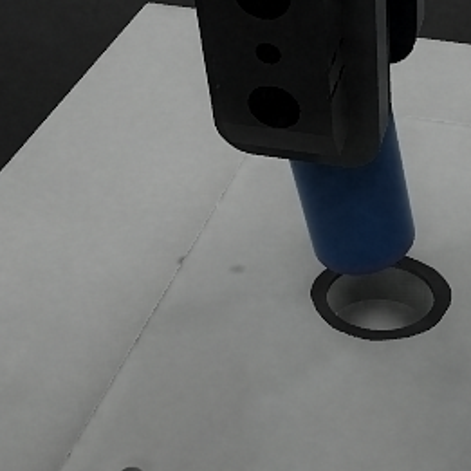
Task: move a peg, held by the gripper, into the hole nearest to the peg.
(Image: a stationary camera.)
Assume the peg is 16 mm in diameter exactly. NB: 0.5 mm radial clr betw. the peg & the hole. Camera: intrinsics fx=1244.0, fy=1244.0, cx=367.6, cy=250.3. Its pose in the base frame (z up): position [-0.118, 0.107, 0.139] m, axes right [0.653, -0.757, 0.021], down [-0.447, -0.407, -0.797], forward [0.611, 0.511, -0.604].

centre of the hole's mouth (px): (380, 294)
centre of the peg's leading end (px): (364, 239)
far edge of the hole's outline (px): (381, 261)
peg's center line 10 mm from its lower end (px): (353, 192)
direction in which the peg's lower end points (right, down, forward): [0.16, 0.70, 0.70]
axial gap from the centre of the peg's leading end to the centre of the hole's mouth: 9.8 mm
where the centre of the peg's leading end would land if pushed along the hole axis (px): (363, 289)
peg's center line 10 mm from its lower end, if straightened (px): (365, 186)

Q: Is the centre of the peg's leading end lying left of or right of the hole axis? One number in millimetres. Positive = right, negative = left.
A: -2.8

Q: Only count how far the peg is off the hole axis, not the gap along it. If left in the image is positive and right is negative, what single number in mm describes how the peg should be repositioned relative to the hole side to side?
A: -2.8 mm

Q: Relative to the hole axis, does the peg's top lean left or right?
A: left

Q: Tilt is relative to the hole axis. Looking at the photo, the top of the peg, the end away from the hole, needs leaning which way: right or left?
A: right

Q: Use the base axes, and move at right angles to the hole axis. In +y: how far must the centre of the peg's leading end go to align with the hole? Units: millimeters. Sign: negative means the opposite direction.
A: -2.9

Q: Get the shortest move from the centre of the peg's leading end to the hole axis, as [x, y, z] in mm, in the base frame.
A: [0.8, -2.9, 0.0]

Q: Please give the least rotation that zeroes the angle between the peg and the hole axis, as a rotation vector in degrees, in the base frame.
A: [3, 13, 0]

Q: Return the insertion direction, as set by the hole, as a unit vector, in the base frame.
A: [0.00, 0.00, -1.00]

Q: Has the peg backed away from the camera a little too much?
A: Yes

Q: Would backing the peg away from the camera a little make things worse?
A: Yes

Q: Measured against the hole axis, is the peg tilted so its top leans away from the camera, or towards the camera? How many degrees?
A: towards, 8 degrees

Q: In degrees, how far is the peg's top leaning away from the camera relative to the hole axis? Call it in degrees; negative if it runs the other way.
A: -8
